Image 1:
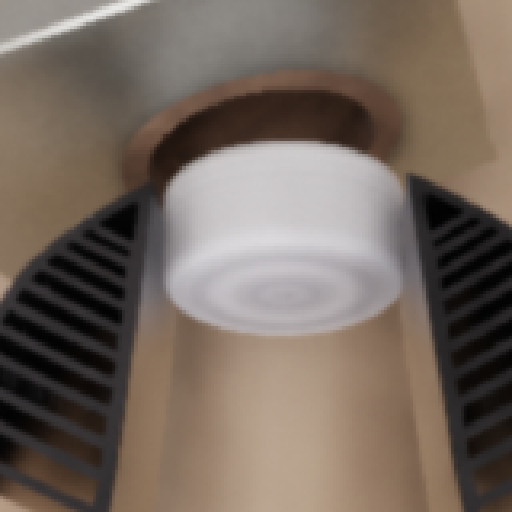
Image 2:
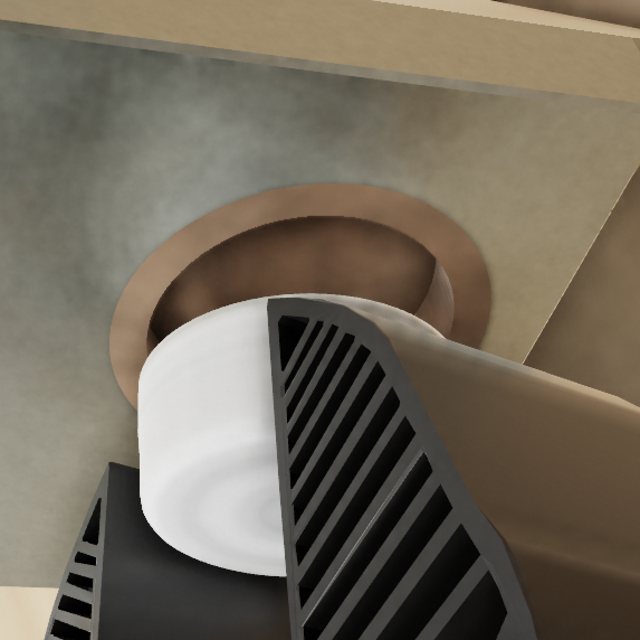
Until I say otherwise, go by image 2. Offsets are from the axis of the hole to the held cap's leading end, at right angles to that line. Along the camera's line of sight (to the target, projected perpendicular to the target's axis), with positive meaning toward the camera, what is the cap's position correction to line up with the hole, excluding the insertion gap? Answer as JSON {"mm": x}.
{"mm": -2.4}
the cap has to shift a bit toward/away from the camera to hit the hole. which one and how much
away, 2.4 mm
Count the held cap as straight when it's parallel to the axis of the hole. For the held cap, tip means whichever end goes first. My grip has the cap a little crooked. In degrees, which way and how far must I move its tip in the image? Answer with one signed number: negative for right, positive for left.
8.1°
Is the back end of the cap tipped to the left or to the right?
left
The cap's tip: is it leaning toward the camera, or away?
toward
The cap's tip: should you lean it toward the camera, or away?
away
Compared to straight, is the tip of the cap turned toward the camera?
Yes
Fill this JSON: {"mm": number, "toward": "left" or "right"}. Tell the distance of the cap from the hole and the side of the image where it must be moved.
{"mm": 1.3, "toward": "right"}
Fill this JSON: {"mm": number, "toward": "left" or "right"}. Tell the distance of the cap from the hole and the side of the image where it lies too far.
{"mm": 1.3, "toward": "left"}
